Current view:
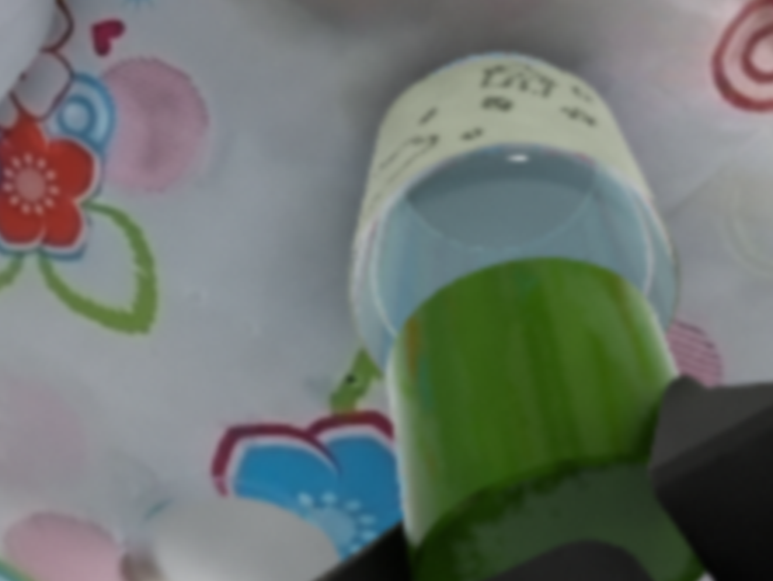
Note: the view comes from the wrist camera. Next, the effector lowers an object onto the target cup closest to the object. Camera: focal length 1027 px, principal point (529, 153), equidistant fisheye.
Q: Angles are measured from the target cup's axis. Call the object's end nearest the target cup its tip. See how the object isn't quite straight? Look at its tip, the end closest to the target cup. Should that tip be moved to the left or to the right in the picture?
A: Right
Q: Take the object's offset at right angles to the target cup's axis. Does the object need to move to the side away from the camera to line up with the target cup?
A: No
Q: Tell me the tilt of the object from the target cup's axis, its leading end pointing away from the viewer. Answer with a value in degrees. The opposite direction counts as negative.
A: -9.9
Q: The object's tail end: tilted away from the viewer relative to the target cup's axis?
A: Yes
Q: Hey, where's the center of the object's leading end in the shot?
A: (526, 365)
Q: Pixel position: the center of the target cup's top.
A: (517, 304)
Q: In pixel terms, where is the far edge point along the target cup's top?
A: (533, 426)
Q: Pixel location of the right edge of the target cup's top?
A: (673, 282)
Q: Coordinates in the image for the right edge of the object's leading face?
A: (660, 338)
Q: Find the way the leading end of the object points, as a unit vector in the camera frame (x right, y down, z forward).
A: [-0.17, -0.54, 0.82]
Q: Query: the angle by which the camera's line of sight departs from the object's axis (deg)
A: 46.0
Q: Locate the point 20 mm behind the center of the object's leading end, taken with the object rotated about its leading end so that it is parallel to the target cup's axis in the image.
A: (535, 432)
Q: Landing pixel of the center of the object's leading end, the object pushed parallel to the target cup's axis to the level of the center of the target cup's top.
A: (519, 320)
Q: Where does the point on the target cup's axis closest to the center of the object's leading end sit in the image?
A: (523, 349)
